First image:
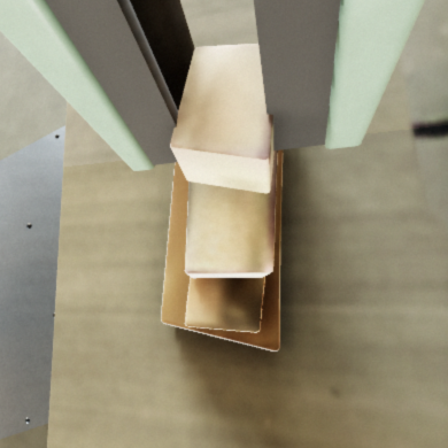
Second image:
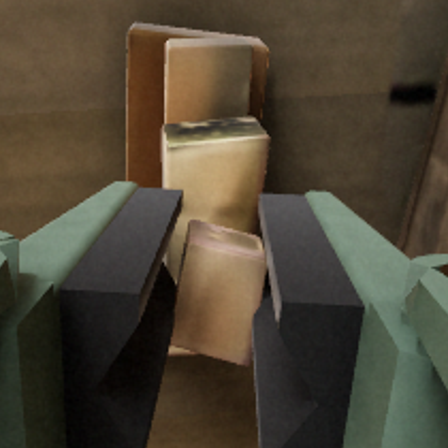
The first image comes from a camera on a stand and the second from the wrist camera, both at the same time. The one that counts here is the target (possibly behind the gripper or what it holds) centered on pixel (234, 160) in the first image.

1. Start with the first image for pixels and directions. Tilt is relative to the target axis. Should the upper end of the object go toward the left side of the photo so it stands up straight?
No

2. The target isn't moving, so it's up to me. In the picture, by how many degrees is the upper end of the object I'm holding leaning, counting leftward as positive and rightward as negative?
10°

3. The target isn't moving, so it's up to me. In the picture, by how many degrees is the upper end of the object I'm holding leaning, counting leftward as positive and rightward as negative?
10°

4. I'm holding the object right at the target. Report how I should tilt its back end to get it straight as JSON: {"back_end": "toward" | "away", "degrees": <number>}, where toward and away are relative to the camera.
{"back_end": "toward", "degrees": 7}

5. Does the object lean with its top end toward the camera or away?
away

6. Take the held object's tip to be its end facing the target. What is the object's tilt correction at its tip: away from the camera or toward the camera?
The tip needs 7° away from the camera.
